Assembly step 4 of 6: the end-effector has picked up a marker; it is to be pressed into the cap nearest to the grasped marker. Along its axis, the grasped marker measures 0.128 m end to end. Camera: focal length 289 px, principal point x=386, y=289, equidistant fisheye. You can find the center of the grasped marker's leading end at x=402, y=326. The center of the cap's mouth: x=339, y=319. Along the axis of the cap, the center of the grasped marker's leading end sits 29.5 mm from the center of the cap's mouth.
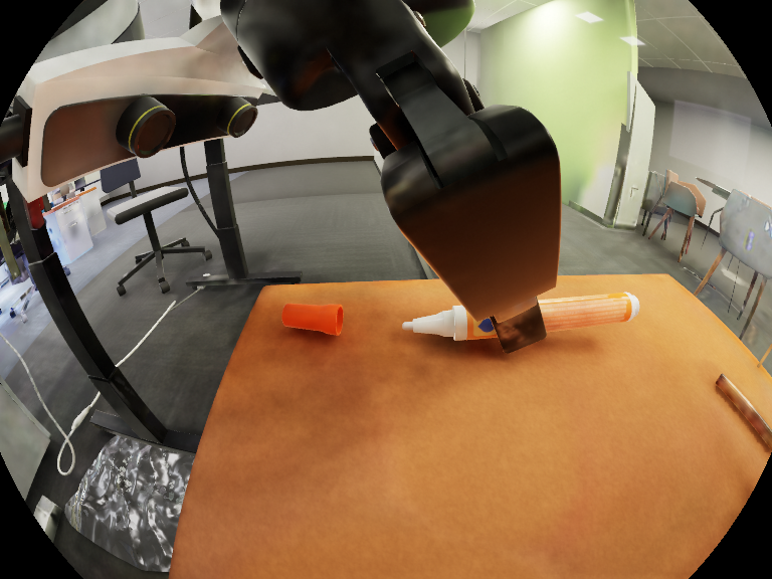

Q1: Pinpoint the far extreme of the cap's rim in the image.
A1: x=342, y=320

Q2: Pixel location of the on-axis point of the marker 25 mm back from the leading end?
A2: x=456, y=323

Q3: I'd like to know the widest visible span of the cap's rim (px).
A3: 27 px

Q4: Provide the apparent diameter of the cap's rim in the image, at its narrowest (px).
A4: 6 px

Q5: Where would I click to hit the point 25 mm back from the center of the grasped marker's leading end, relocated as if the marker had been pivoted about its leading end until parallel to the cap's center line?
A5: x=455, y=329

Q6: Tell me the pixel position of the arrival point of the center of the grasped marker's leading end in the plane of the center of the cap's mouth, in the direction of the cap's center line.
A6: x=340, y=321

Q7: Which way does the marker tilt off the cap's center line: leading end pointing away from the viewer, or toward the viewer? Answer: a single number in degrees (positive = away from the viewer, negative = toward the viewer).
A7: +3.7

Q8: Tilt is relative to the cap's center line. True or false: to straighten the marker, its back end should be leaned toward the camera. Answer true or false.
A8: false

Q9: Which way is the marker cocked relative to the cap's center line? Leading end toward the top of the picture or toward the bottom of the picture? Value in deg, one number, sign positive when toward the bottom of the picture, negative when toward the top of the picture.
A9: +7.1

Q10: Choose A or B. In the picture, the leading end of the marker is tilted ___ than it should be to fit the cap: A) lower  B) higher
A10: A

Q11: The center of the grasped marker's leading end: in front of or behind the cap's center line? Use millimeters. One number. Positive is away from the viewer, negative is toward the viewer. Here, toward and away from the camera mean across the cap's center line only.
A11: +2

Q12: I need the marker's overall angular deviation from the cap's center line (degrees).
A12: 8.0°
